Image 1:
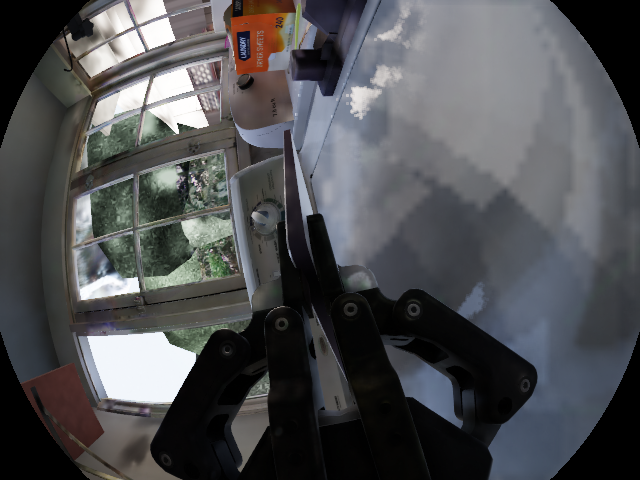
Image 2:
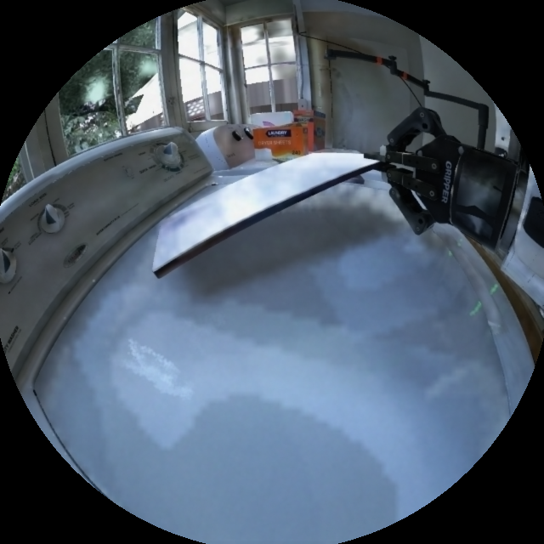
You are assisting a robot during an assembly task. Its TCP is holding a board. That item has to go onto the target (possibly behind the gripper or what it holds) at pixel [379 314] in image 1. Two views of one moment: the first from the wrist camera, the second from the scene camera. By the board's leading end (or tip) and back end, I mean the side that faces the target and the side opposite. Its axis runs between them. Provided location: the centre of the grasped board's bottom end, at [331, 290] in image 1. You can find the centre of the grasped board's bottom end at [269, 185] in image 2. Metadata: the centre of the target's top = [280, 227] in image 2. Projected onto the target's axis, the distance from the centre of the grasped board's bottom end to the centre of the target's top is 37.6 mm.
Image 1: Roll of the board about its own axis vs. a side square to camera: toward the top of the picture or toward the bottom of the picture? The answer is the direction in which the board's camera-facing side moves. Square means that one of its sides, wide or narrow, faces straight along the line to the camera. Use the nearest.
up
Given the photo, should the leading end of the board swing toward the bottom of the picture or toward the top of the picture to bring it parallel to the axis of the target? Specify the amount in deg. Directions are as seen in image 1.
up, 1°
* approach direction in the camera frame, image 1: [0.96, -0.18, 0.20]
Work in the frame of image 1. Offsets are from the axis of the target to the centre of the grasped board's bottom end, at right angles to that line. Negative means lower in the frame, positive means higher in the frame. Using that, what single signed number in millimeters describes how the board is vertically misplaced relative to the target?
+34.9 mm
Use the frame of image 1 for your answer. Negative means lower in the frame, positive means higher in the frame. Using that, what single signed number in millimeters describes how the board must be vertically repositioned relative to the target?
-34.9 mm
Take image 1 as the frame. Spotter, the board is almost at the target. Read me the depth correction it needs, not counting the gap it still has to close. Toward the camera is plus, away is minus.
+9.6 mm
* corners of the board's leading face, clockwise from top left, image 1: [289, 127], [336, 297], [357, 391], [306, 248]
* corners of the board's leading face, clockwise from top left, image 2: [163, 226], [314, 156], [395, 162], [156, 283]
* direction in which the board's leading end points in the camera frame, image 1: [0.97, -0.24, -0.02]
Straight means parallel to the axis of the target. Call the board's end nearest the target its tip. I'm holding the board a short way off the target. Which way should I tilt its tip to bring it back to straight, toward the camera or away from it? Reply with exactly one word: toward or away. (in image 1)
away
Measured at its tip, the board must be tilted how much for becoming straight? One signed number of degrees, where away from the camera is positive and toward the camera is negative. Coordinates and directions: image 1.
+13°
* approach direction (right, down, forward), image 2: [0.08, 0.75, 0.66]
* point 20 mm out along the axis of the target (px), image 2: [279, 210]
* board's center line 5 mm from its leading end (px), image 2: [268, 181]
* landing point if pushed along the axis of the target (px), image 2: [272, 214]
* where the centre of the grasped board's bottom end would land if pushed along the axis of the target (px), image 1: [366, 281]
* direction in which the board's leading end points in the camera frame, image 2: [0.30, 0.73, 0.62]
